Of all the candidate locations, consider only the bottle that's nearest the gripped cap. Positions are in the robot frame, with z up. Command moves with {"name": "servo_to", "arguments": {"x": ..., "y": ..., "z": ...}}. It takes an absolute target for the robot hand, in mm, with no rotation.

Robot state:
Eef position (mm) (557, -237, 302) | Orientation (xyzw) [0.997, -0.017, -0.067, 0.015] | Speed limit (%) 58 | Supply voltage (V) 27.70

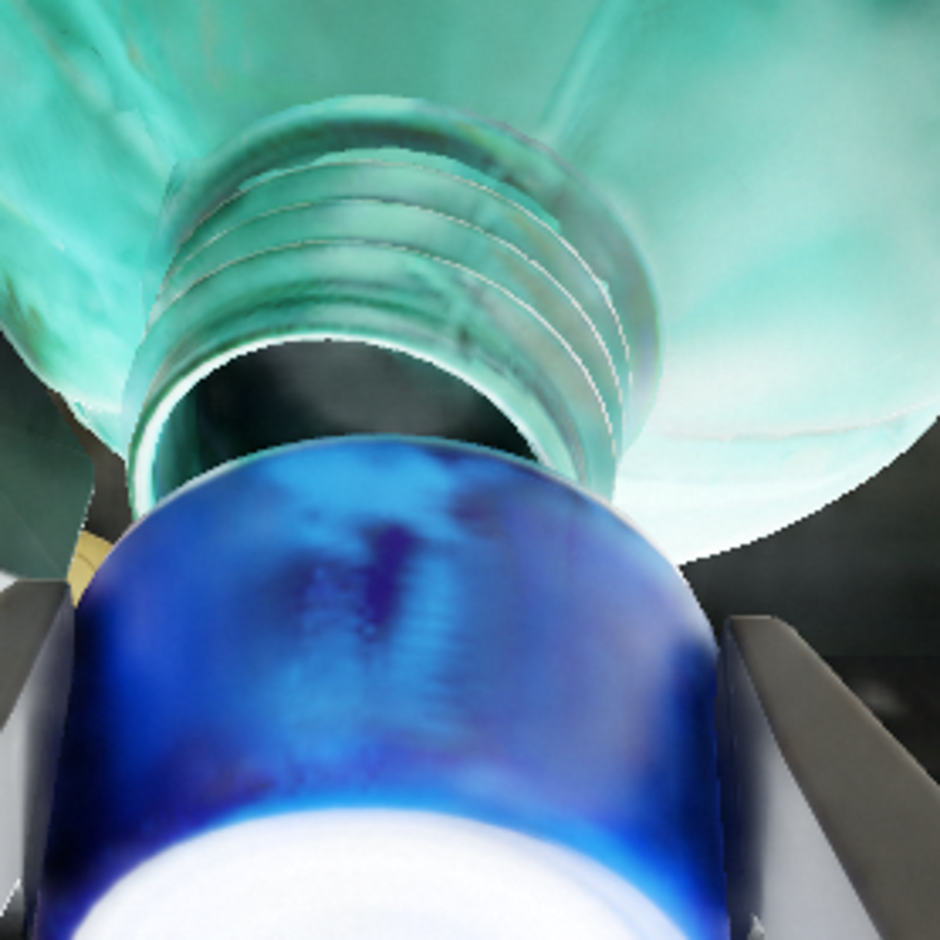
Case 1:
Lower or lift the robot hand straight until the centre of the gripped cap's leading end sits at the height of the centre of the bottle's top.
{"name": "servo_to", "arguments": {"x": 557, "y": -237, "z": 290}}
